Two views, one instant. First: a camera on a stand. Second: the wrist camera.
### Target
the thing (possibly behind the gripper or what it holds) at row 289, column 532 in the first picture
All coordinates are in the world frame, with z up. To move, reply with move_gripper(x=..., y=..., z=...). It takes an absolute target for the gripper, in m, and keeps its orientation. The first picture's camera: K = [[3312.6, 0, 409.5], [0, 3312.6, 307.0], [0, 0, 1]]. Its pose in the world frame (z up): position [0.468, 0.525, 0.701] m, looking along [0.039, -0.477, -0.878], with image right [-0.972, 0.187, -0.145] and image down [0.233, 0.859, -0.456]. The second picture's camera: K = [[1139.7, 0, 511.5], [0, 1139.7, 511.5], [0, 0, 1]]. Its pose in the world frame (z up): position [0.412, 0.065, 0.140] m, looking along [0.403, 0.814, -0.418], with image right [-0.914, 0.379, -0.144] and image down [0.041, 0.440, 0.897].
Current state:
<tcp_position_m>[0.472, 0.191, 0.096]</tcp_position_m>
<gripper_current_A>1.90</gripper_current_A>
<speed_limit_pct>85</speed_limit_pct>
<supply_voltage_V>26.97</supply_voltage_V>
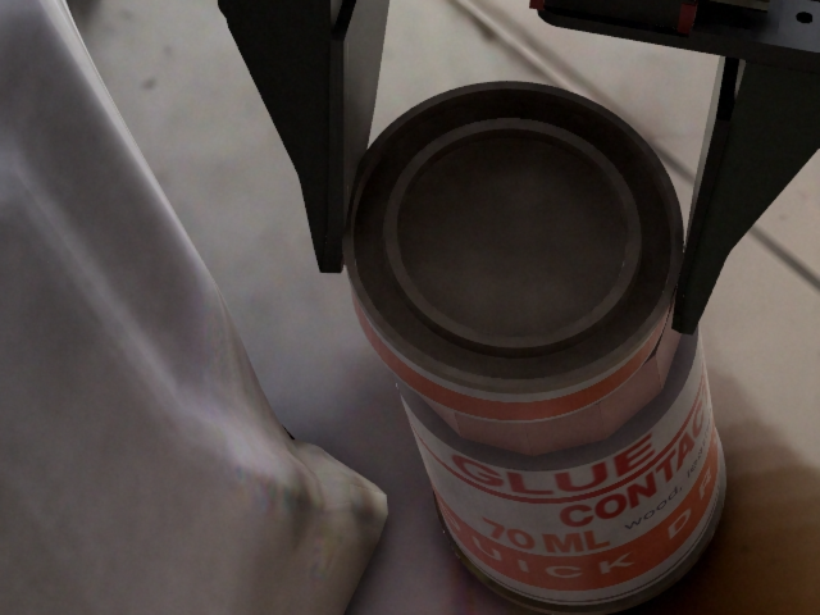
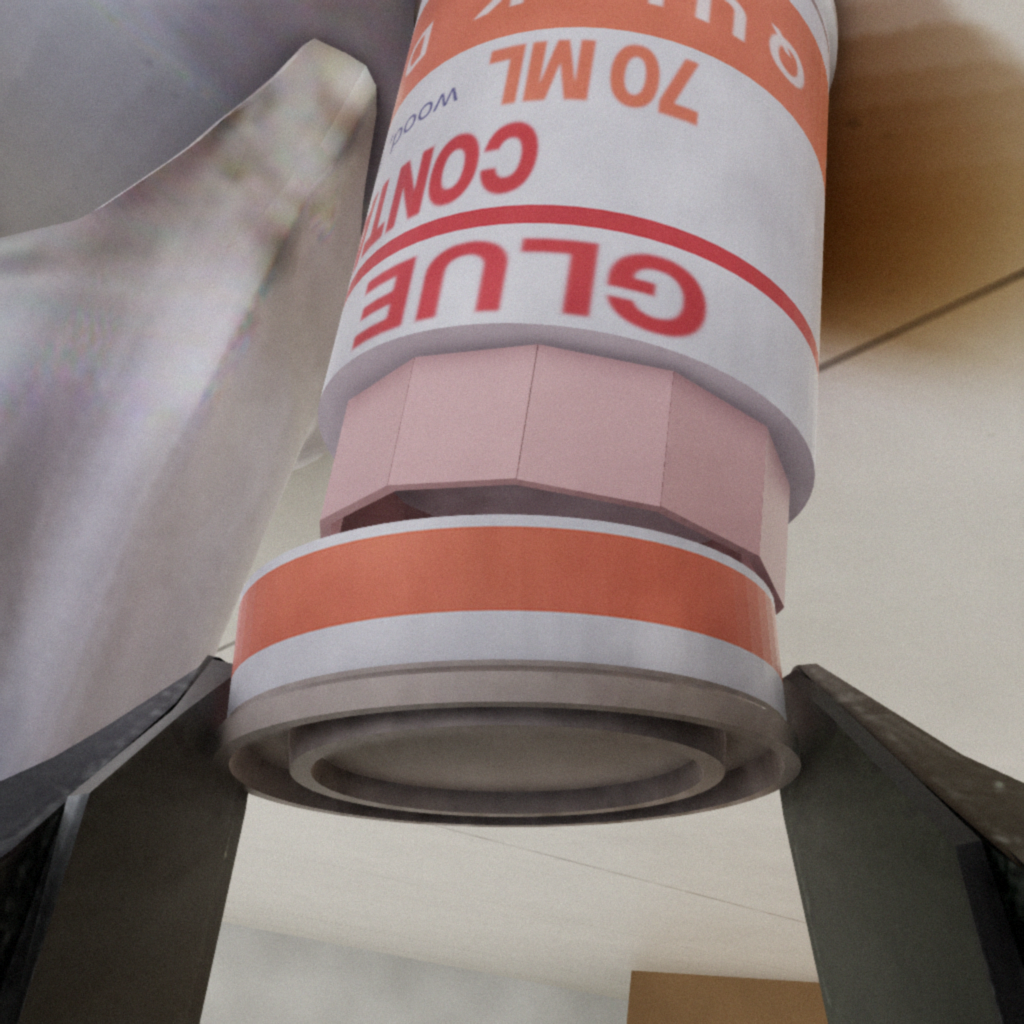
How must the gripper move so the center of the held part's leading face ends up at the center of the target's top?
move_gripper(x=0.468, y=0.193, z=0.090)

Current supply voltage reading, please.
26.97 V
